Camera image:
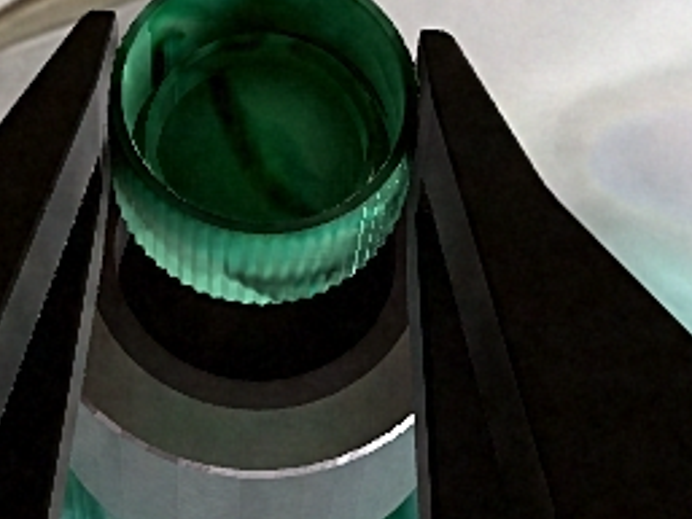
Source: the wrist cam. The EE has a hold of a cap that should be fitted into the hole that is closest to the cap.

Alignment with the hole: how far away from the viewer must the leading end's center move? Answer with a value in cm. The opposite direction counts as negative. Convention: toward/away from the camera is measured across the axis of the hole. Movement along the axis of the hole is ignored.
0.29

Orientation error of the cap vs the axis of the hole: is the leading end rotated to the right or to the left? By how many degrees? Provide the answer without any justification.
0 deg

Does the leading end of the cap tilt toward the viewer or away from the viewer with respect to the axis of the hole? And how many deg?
Away, 5 deg

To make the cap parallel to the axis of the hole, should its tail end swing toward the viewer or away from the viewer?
Away

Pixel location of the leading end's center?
(259, 164)

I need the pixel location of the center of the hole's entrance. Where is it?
(255, 244)

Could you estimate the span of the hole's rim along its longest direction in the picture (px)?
282 px

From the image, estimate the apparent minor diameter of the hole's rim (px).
256 px

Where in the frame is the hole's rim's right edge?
(396, 254)

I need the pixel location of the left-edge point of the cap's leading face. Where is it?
(112, 154)

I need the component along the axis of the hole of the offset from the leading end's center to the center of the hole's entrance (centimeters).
2.29 cm

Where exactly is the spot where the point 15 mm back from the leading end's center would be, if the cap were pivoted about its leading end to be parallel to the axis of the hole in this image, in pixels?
(264, 86)

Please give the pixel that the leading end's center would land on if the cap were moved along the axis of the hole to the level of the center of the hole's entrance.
(253, 267)
